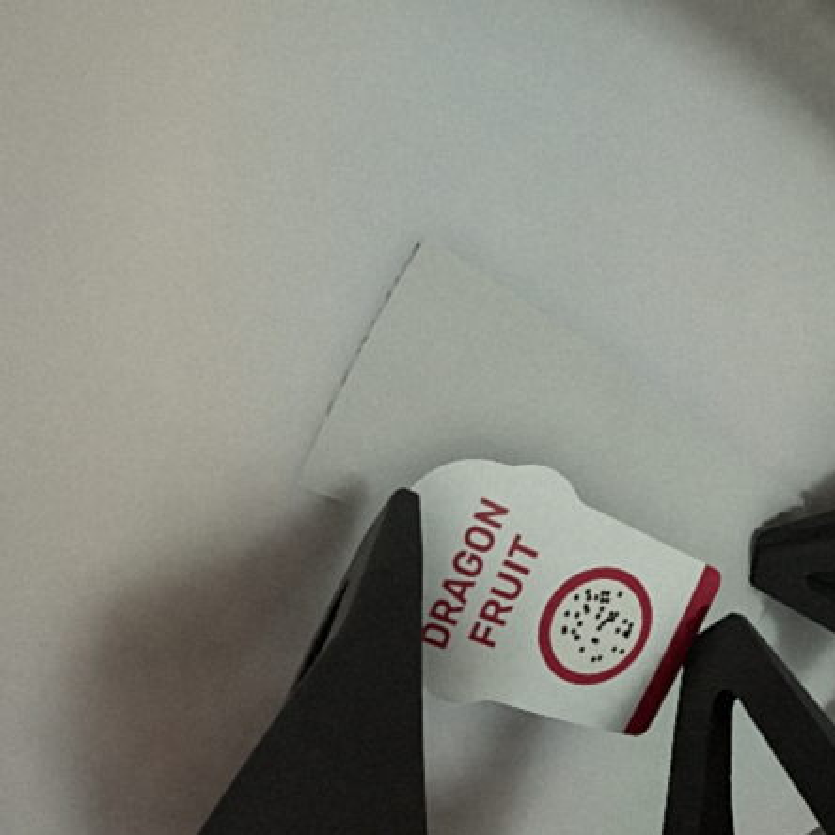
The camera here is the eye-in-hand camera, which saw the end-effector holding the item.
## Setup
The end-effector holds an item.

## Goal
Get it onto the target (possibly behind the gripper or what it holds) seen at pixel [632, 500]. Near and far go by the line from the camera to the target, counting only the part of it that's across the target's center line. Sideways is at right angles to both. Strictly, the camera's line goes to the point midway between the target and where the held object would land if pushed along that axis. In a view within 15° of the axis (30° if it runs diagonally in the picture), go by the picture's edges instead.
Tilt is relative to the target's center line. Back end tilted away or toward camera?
toward
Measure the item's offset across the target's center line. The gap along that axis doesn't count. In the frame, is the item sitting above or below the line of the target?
Below
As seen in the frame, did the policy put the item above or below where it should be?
Below
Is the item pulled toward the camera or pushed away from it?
pulled
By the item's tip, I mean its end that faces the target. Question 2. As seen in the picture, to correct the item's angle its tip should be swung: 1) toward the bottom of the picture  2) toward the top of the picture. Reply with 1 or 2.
2
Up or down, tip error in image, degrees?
Down 3°
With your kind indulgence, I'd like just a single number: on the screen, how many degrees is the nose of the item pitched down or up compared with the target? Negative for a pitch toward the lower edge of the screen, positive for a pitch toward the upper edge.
-3°
